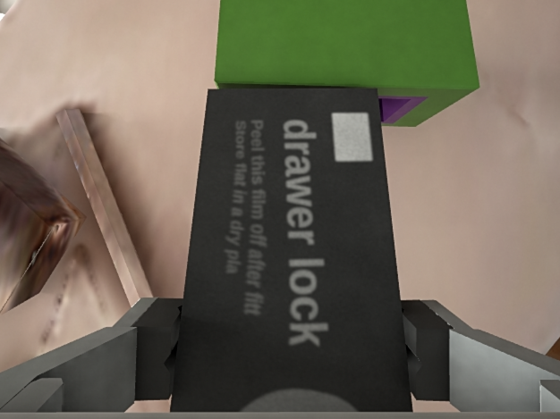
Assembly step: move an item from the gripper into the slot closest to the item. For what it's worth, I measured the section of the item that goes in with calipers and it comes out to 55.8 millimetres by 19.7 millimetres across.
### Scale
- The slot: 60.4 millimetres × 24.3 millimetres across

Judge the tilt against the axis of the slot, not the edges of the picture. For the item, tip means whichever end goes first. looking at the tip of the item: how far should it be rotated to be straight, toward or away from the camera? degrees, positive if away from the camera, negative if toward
+2°

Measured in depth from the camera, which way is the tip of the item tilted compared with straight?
Toward the camera

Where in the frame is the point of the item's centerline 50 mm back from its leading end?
(290, 246)

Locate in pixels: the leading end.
(290, 99)

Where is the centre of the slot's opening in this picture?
(325, 110)

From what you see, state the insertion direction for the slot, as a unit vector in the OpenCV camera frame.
[0.02, -0.98, 0.21]

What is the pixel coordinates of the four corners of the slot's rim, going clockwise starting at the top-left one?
(253, 95), (411, 99), (383, 121), (257, 118)

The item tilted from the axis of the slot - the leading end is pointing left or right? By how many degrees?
0°

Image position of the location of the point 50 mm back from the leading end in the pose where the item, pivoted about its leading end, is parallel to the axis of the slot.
(289, 247)

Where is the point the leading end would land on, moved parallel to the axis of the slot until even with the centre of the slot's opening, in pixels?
(290, 87)

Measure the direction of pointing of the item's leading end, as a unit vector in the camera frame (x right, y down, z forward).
[0.01, -0.98, 0.18]

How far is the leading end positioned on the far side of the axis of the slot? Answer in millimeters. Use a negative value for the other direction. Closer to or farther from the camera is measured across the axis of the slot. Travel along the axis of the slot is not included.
-20.9

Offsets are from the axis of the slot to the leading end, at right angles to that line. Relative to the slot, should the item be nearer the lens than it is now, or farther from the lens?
Farther
